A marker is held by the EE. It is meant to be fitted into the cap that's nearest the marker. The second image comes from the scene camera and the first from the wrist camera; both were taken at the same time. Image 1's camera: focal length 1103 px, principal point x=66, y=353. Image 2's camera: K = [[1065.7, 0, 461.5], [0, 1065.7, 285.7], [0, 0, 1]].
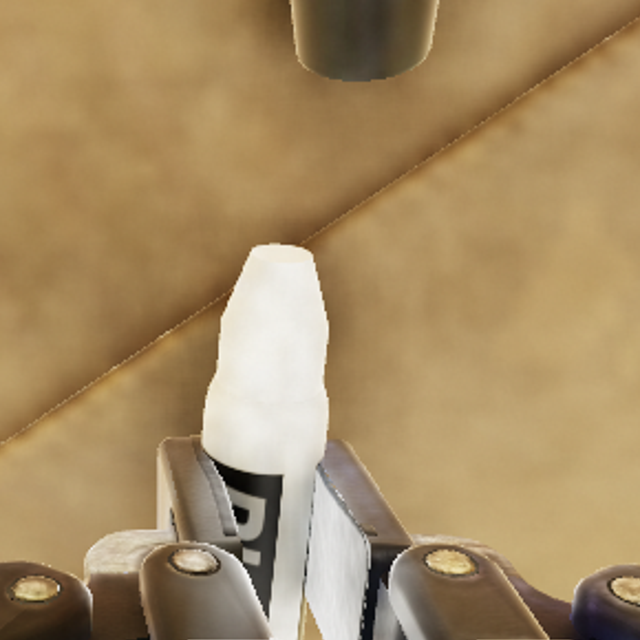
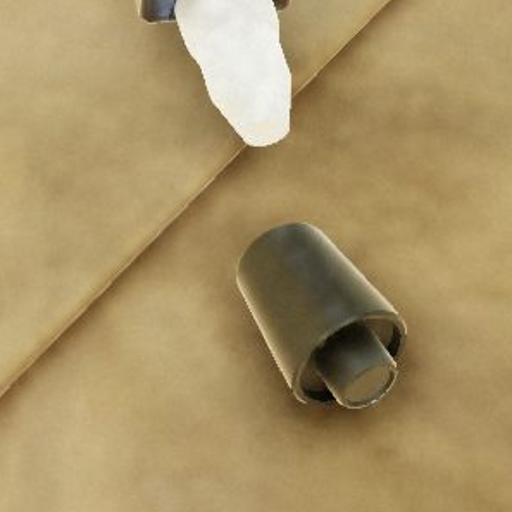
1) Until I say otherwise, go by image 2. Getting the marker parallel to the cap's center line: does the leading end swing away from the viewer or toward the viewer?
toward
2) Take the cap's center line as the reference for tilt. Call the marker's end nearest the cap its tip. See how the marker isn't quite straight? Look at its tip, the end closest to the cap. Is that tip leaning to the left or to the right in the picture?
Left
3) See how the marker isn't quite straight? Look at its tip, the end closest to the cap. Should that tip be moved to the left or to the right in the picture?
Right
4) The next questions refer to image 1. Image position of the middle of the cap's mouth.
x=362, y=50
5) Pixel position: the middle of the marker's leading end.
x=281, y=253
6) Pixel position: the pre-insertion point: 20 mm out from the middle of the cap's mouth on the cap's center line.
x=358, y=193
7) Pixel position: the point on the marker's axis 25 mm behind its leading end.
x=264, y=422
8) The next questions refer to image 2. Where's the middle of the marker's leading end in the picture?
x=266, y=132
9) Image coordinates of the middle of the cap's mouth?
x=280, y=260
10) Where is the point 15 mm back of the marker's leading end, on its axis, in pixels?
x=242, y=63
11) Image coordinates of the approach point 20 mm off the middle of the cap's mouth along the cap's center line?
x=225, y=181
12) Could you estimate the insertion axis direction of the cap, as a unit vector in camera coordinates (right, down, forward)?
[0.55, 0.66, -0.52]
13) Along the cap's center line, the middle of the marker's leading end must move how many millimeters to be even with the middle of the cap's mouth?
26.1 mm
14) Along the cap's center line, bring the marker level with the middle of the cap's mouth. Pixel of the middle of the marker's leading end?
x=340, y=228
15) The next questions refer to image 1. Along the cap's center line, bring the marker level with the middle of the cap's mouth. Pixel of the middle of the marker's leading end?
x=276, y=71
